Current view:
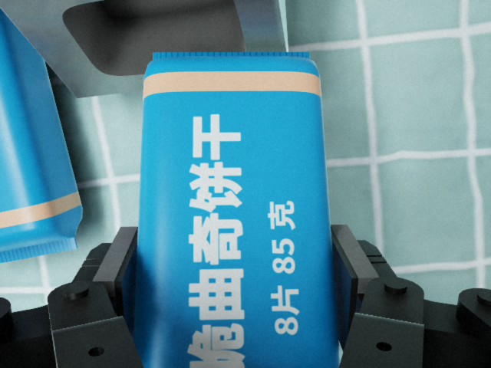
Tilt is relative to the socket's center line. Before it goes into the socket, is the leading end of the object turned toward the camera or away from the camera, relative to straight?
toward
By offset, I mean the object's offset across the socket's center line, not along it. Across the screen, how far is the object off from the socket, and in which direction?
23.7 mm to the right
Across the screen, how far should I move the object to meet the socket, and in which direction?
23.7 mm to the left
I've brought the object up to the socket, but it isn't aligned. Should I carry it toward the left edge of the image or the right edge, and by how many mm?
The left edge, 23.7 mm
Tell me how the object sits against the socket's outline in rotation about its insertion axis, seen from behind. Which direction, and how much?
Clockwise, 11 degrees
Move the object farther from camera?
No
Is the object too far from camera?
Yes
